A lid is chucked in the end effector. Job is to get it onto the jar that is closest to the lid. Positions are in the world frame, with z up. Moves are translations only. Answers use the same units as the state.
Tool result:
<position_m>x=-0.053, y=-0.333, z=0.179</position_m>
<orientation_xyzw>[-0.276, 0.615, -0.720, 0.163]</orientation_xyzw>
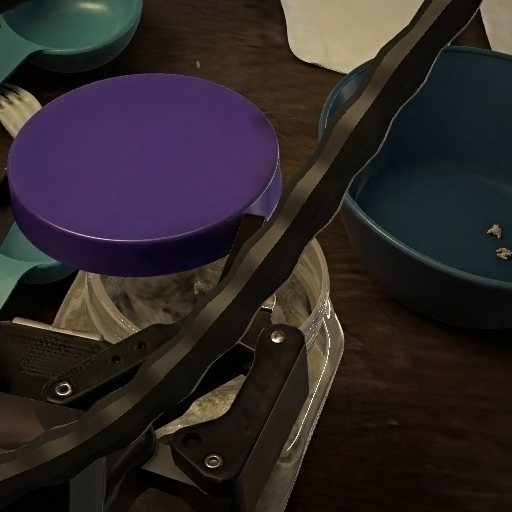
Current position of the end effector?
x=-0.053, y=-0.333, z=0.179
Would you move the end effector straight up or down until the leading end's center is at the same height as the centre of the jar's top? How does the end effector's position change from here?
x=0.000, y=0.000, z=-0.021
